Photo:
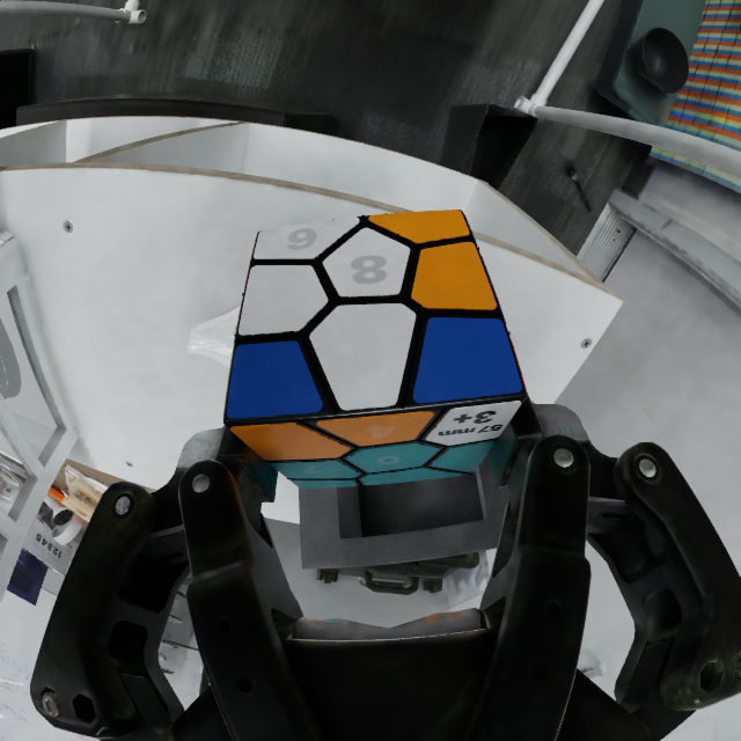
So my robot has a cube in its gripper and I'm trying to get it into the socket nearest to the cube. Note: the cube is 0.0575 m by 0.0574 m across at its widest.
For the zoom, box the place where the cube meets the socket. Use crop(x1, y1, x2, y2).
crop(190, 260, 560, 630)
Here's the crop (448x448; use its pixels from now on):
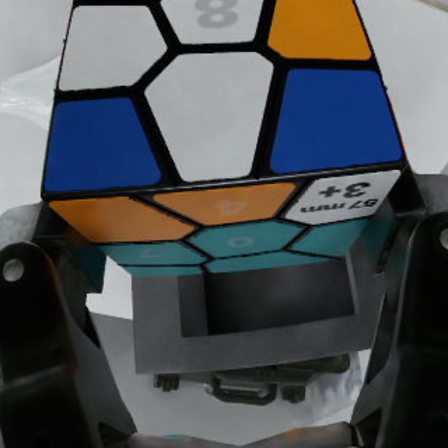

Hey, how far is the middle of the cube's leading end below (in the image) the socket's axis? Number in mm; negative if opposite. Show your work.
Leading end at (229, 173), socket at (258, 242)
Gap along the axis ≈ 39.4 mm
Pushed straight in, it lands at (254, 215)
Its miss has a component of 27.7 px up in the image
Scale that way ≈ 2.63 px/mm
Offset = 27.7 / 2.63 = 10.5 mm
=> -10.5

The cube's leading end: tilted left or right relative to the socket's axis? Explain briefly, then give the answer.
Leading end at (229, 173)
50 mm back along its center line: (214, 62)
If it were straight, that would be at (167, 72)
The difference has a component of 45.7 px right
At about 5.04 px/mm, that's 45.7 / 5.04 = 9.1 mm
Its back end leans asin(9.1 / 50) = 10° that way, so its leading end points left
=> left

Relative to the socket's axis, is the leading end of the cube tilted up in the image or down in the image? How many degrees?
down, 1°

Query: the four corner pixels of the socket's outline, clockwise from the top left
(172, 179), (327, 148), (360, 313), (181, 338)

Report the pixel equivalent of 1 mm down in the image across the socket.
2.7

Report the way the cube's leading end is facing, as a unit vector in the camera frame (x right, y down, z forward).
[0.08, 0.50, 0.86]
